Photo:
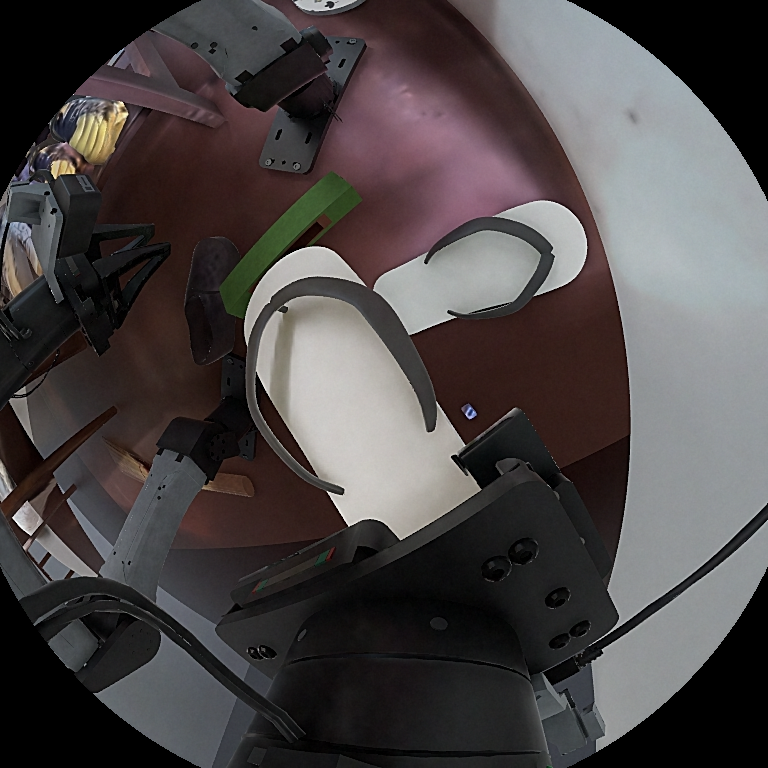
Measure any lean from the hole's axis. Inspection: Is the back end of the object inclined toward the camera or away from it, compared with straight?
The back end is inclined 5° toward the camera.
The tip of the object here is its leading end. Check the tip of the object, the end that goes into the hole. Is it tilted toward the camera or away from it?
Away from it
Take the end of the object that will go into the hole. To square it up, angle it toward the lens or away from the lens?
Toward the lens
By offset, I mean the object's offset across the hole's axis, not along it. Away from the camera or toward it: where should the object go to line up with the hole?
Away from it
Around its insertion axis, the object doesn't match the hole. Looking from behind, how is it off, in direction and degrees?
Clockwise by 4°
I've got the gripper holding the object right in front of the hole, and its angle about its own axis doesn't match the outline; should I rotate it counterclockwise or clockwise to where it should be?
Rotate it 4° counterclockwise.
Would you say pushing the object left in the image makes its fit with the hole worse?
Yes
